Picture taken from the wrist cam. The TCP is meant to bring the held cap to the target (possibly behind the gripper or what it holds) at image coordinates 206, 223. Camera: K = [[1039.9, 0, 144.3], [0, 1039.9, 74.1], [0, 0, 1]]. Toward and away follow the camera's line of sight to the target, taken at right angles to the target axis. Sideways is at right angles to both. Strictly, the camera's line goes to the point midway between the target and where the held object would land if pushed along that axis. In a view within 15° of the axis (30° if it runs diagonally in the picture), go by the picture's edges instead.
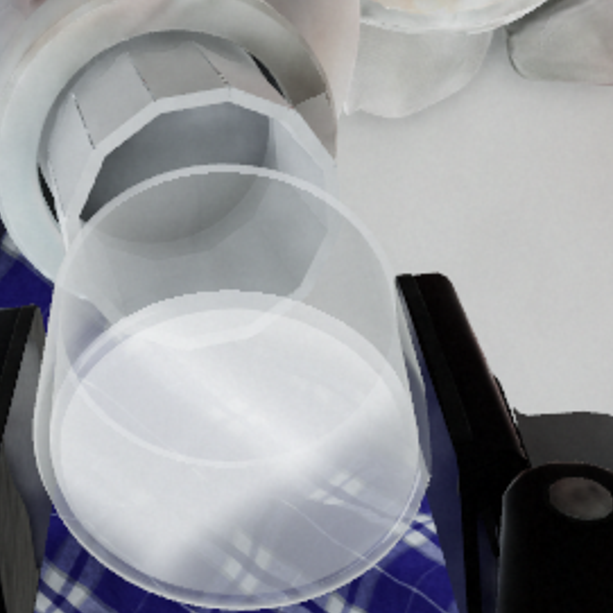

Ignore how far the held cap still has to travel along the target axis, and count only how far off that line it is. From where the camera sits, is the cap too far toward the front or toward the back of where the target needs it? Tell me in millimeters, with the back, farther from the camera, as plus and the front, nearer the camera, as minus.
+7.9 mm

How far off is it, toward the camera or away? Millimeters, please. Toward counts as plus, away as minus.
-7.9 mm

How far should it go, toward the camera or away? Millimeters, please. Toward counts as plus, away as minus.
+7.9 mm

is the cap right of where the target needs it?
no

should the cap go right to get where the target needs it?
yes

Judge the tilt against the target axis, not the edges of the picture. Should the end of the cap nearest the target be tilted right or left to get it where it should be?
left

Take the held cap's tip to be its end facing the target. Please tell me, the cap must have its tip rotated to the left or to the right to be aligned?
To the left.

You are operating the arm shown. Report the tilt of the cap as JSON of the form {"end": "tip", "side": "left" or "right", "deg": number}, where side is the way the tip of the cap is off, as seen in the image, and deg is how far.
{"end": "tip", "side": "right", "deg": 13}
